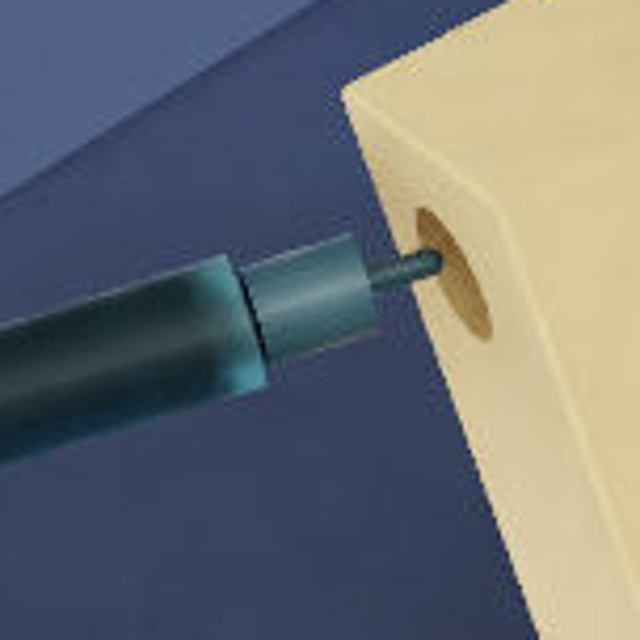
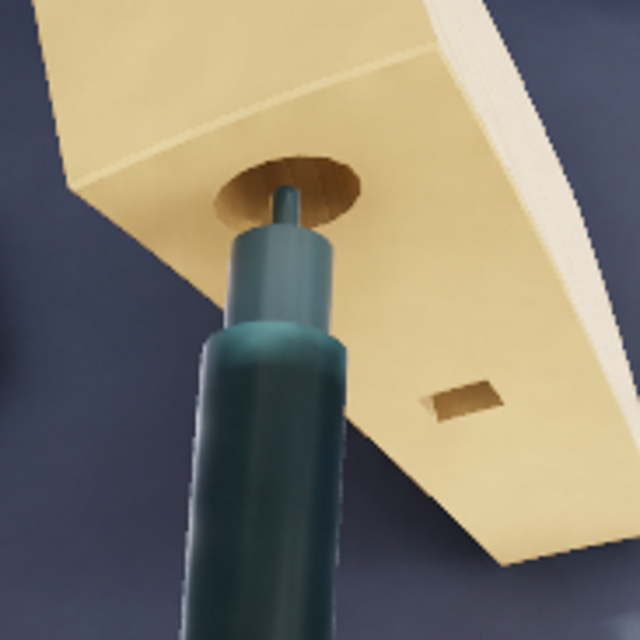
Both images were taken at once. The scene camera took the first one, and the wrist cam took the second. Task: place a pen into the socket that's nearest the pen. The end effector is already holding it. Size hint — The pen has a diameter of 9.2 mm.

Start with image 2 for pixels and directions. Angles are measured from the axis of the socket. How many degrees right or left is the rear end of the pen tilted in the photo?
13.8° left.
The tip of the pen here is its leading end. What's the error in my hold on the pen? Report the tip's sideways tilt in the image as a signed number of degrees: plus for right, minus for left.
13.8°
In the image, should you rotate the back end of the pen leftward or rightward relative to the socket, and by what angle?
Rightward, 13.8°
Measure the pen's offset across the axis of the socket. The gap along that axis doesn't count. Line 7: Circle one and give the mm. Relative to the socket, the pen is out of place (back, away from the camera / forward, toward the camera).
Forward, toward the camera, 2 mm
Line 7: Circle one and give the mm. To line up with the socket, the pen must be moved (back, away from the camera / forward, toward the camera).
Back, away from the camera, 2 mm
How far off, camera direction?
2 mm too close to the camera.
